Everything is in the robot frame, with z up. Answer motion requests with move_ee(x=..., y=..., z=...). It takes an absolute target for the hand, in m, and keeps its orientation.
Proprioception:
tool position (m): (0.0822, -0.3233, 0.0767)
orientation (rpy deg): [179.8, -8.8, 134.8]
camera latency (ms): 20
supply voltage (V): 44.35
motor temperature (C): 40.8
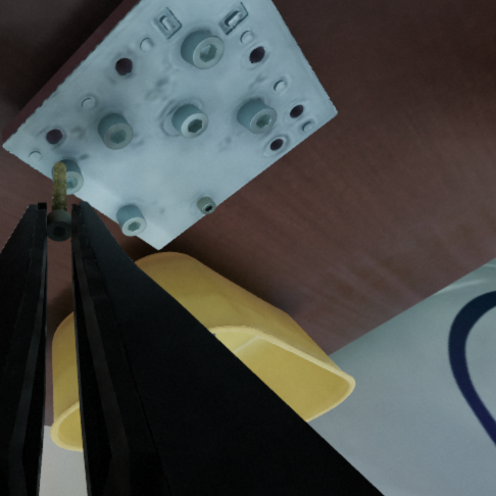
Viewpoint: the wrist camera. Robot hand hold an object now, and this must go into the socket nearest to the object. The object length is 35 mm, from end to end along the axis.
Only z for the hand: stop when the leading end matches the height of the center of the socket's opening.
move_ee(x=0.0822, y=-0.3233, z=0.0663)
